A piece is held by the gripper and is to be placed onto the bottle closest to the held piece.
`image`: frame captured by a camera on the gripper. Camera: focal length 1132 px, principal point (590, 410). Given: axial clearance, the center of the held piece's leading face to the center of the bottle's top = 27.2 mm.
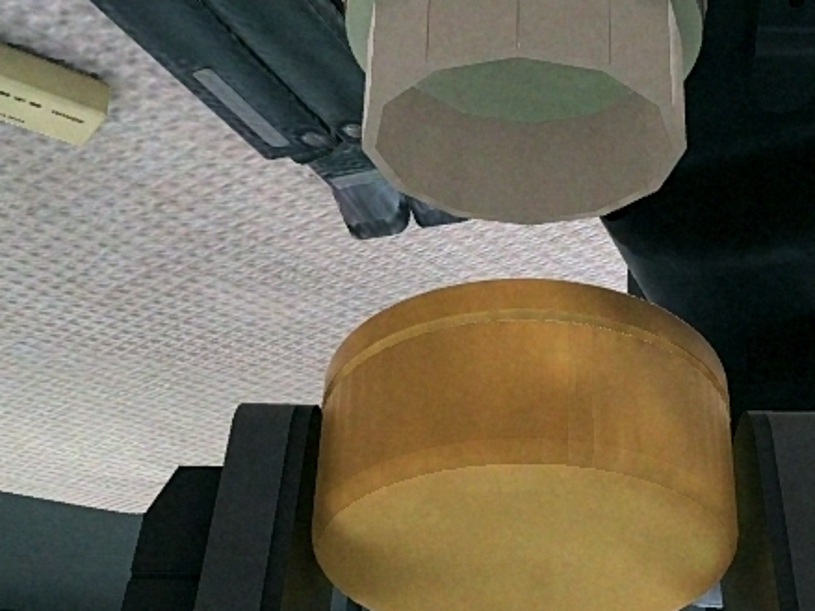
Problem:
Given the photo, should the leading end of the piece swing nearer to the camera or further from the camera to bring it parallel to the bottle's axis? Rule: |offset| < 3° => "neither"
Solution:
nearer
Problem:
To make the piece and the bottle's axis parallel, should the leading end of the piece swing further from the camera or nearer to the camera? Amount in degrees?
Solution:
nearer, 13.0°
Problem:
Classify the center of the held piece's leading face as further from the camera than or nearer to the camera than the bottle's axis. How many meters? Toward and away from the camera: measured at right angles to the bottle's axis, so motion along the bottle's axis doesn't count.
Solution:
further, 0.003 m
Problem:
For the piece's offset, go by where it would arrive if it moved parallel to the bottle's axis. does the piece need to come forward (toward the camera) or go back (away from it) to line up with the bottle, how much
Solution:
forward, 3 mm
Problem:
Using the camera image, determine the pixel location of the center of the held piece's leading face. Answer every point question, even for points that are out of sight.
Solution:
(527, 402)
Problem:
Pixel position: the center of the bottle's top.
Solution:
(524, 149)
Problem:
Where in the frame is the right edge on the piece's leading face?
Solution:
(725, 404)
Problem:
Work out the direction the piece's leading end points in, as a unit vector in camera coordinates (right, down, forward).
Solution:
[-0.02, -0.84, 0.53]
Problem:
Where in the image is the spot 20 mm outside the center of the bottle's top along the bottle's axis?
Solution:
(522, 323)
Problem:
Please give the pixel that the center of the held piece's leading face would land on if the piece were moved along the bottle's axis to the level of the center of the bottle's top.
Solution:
(530, 165)
